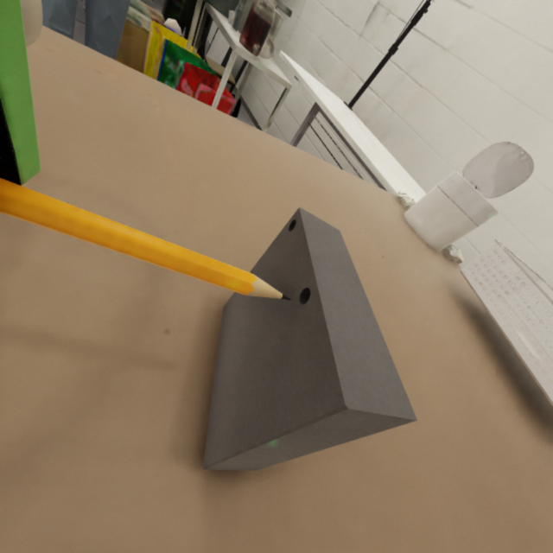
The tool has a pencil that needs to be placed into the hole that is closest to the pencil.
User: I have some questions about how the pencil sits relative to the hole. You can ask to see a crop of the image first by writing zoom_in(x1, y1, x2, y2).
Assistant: zoom_in(190, 240, 320, 370)
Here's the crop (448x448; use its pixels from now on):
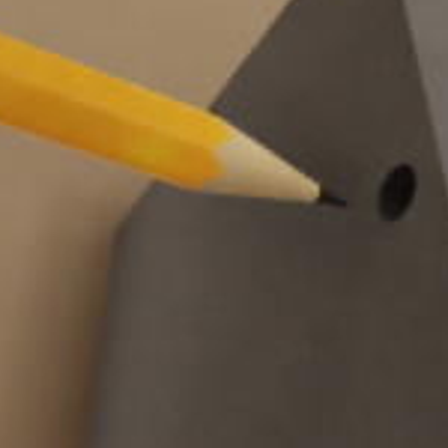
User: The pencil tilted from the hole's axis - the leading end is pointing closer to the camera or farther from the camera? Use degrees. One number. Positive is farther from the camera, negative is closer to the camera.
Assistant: -1
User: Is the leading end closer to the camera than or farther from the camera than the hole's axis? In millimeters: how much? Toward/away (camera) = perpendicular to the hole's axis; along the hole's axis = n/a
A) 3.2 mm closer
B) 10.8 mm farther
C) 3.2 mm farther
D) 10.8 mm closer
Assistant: C
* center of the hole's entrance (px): [396, 193]
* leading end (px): [349, 205]
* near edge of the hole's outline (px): [412, 198]
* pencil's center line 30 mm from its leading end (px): [55, 100]
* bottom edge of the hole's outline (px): [385, 221]
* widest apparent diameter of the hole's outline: 61 px
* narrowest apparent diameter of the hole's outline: 33 px
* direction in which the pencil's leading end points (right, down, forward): [0.85, 0.34, 0.40]
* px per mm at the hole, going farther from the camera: 5.6
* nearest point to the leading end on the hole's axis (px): [374, 184]
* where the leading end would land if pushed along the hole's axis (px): [370, 213]
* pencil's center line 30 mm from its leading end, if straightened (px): [58, 95]
